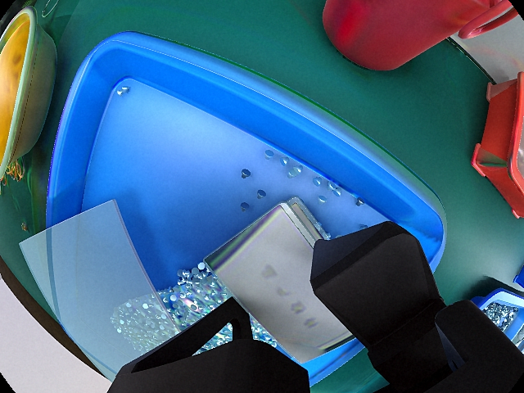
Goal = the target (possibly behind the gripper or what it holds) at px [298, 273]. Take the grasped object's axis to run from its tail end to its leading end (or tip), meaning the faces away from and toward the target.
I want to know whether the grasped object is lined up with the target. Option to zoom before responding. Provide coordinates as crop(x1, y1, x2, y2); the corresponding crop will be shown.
crop(150, 103, 440, 393)
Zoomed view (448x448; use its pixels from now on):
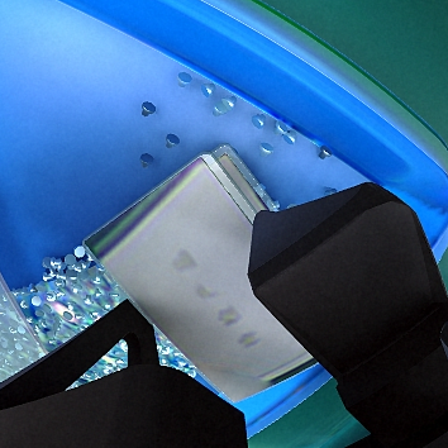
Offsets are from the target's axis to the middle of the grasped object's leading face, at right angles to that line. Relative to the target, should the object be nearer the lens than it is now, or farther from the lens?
Farther
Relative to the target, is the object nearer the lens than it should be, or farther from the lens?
Nearer
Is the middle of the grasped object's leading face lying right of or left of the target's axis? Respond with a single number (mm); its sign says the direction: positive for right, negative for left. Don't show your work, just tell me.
-4
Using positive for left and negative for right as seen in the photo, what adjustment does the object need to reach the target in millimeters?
-4 mm
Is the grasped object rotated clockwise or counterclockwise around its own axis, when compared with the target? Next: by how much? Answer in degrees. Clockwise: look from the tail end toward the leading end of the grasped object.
0°
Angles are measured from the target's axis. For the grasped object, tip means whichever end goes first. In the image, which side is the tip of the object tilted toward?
Right
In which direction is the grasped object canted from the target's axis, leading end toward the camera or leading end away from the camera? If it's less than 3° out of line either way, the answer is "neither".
away
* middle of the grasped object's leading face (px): (224, 302)
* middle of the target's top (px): (230, 263)
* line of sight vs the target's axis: 33°
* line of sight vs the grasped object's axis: 33°
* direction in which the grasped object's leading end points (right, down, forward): [0.15, -0.11, 0.98]
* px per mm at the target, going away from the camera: 1.8
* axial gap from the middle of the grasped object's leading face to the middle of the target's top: 31 mm
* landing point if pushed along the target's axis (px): (220, 258)
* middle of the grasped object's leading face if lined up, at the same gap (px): (236, 307)
